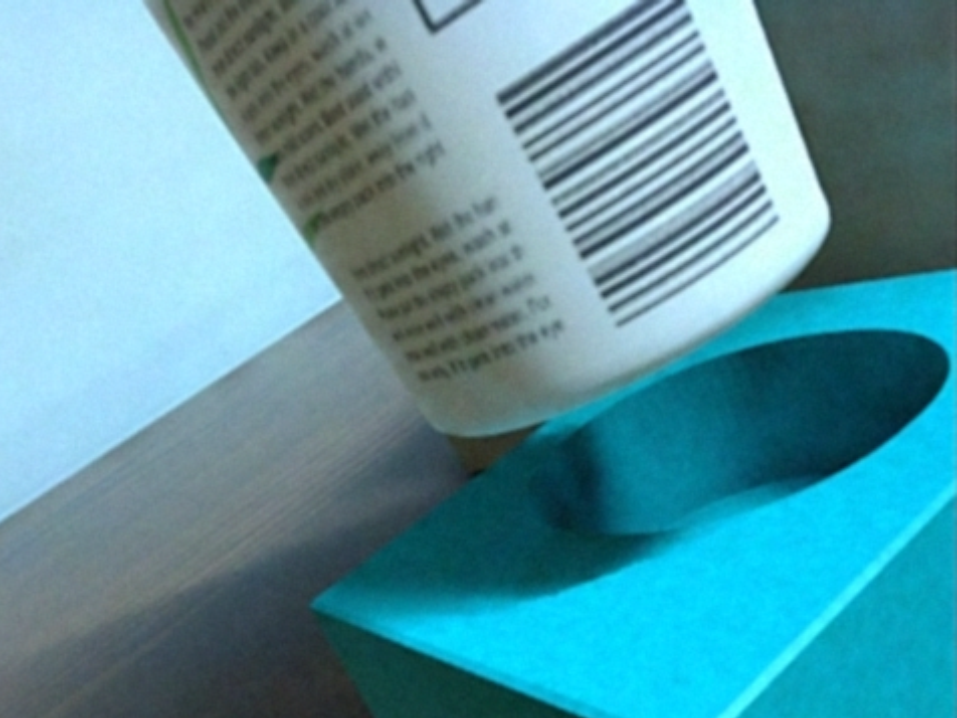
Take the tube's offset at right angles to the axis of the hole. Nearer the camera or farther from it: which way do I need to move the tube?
Farther from it.
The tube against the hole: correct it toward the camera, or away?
away
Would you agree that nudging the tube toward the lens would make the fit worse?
Yes
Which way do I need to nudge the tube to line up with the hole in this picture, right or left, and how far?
Right, 6 mm
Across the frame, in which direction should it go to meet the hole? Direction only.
right
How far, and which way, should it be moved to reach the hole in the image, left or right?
6 mm right
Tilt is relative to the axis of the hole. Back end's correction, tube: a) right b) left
a
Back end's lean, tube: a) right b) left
b
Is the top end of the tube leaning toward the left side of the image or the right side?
Left side
